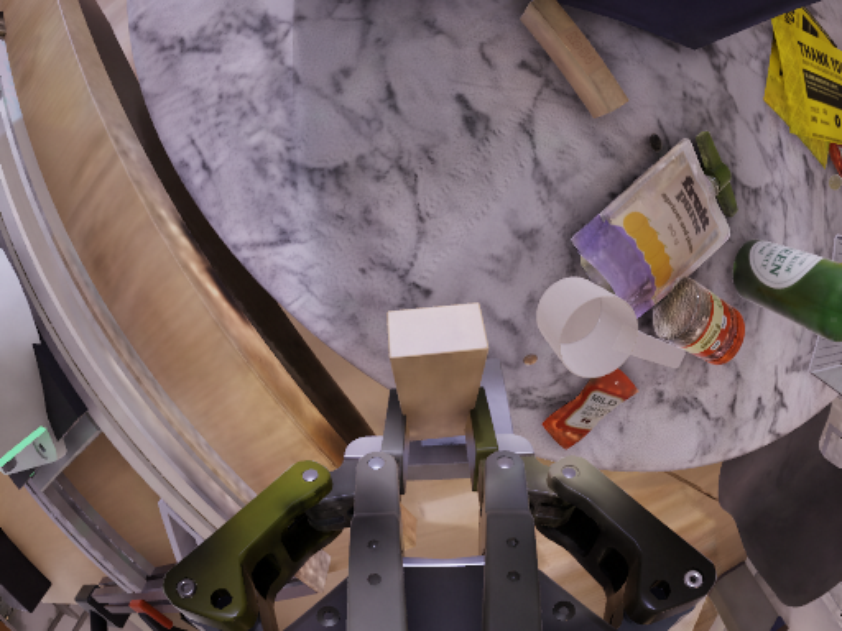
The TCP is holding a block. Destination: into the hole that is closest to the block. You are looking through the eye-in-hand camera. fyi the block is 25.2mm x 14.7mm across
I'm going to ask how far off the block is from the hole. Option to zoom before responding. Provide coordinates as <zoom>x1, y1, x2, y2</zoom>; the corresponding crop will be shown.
<zoom>210, 160, 560, 510</zoom>
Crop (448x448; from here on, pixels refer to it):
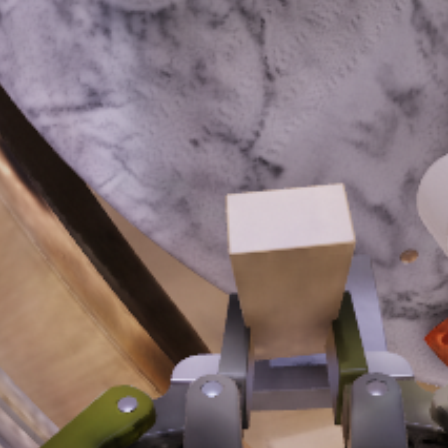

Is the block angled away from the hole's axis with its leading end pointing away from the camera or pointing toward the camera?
Away

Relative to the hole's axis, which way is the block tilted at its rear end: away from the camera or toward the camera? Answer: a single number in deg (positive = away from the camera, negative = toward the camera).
-12

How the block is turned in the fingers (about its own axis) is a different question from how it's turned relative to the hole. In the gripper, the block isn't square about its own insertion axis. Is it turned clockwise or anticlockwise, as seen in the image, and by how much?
anticlockwise, 5°

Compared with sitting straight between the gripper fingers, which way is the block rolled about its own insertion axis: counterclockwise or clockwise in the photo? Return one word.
counterclockwise

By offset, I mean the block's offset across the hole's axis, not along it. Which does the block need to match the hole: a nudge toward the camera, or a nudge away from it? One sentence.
It needs a nudge away from the camera.

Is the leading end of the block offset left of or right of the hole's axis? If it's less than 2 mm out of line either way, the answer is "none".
Left

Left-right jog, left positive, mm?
-5.5 mm

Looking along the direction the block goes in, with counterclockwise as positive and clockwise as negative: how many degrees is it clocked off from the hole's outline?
4°

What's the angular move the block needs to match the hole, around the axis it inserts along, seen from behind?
4 degrees clockwise

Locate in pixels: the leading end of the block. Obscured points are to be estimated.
(289, 336)

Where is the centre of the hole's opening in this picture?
(304, 346)

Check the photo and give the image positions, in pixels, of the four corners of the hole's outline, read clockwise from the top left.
(268, 329), (339, 326), (343, 362), (268, 366)

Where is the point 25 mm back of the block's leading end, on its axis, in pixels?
(289, 309)

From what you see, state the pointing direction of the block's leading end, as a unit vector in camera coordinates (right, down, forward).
[0.04, 0.57, 0.82]

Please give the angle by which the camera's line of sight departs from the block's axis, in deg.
19

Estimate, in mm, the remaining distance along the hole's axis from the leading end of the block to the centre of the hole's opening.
9.9 mm

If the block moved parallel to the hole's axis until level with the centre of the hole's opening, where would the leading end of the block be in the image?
(289, 351)
